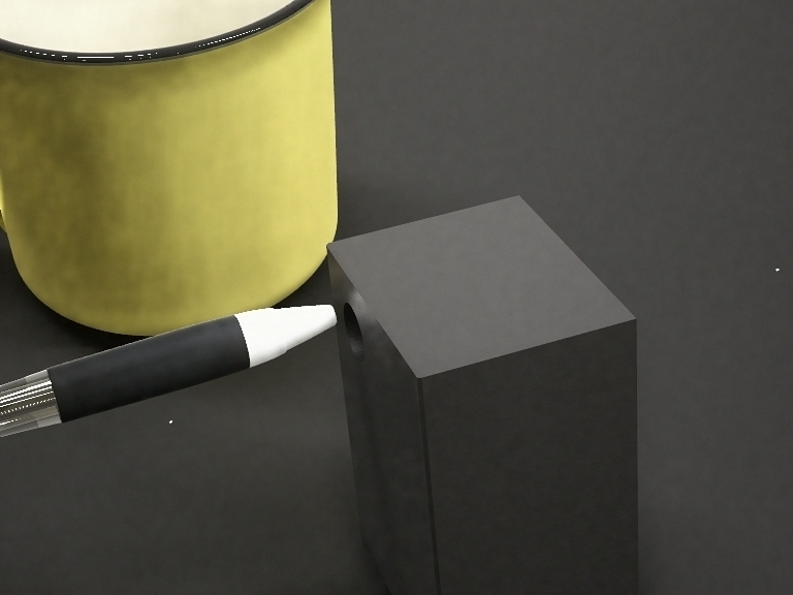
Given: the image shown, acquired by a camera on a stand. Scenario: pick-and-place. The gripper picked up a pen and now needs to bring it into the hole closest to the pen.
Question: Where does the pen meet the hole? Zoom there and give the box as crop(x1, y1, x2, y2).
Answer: crop(140, 170, 390, 420)
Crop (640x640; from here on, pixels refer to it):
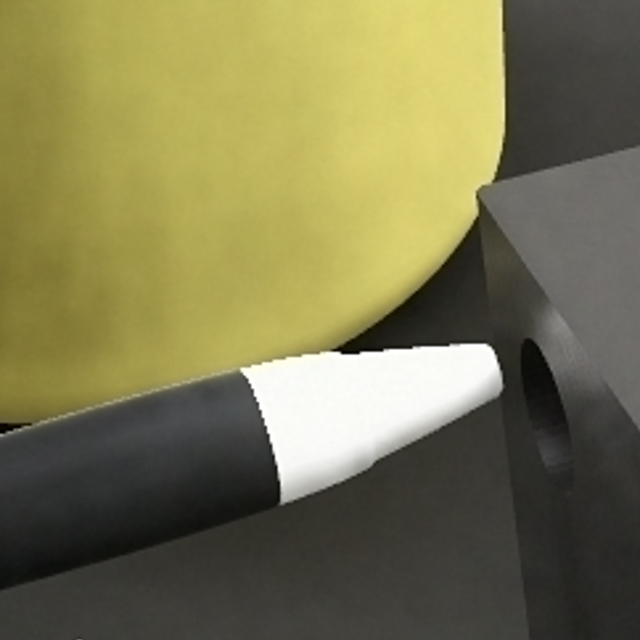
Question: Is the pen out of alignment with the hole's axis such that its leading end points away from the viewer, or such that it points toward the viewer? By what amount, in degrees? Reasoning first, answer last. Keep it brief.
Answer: If it were straight, the pen would be seen about 78° from end-on
It's seen about 78° from end-on
Its rear end leans 78 - 78 = 0°
=> 0 degrees
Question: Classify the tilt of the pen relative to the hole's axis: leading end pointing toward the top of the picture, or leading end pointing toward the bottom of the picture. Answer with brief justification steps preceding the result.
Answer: Leading end at (494, 368)
30 mm back along its center line: (104, 482)
If it were straight, that would be at (101, 471)
The difference has a component of 11.3 px toward the bottom of the picture
At about 13.86 px/mm, that's 11.3 / 13.86 = 0.8 mm
Its rear end leans asin(0.8 / 30) = 2° that way, so its leading end points toward the top of the picture
=> Up
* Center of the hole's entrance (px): (547, 416)
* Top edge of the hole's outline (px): (526, 337)
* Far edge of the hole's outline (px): (530, 420)
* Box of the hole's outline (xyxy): [520, 337, 574, 494]
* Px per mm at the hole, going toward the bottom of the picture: 13.5
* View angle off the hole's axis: 77 degrees
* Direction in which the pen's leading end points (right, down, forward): [0.93, -0.27, 0.25]
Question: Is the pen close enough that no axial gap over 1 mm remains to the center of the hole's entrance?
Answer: No
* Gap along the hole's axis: 2.9 mm
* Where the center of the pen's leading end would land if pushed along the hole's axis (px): (531, 359)
